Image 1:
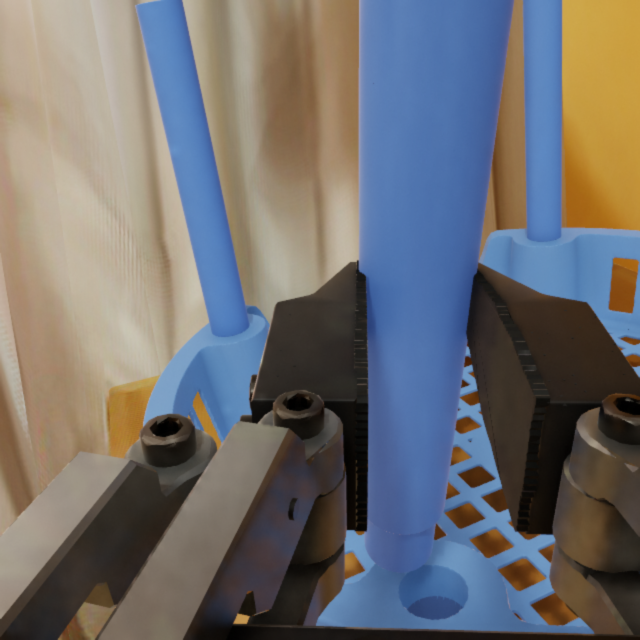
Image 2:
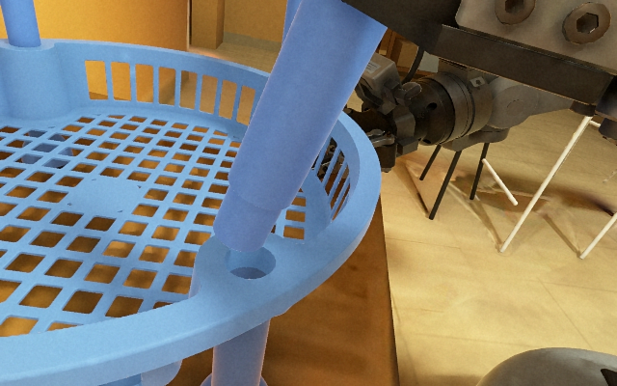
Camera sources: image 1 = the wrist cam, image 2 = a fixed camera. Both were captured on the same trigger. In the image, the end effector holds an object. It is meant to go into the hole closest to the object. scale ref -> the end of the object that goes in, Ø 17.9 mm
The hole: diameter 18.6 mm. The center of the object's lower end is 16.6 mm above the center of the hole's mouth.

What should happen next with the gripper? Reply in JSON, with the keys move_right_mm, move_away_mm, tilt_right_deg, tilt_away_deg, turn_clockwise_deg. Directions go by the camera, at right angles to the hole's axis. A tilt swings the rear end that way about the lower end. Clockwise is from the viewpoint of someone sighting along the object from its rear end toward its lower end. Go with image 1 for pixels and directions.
{"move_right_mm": 7.8, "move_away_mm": -1.1, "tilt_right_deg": -7, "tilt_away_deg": 15, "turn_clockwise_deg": 0}

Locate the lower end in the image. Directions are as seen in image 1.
[398, 543]

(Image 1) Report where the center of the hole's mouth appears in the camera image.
[433, 590]

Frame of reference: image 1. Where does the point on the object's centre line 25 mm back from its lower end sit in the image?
[402, 484]

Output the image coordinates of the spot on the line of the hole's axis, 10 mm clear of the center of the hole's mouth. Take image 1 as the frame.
[430, 563]

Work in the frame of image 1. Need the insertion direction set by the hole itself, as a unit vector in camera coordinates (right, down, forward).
[0.14, 0.90, 0.40]

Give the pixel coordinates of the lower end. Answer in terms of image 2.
[238, 234]

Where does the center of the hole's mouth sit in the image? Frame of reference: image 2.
[249, 260]

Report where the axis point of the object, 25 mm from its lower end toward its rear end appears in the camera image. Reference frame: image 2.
[267, 174]

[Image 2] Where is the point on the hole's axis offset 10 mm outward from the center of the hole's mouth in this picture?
[252, 239]

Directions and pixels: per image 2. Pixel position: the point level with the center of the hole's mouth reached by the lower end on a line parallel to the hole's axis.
[235, 271]

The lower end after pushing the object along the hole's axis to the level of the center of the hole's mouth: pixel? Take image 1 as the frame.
[404, 589]

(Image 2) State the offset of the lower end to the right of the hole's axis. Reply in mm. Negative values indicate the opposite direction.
-4.9
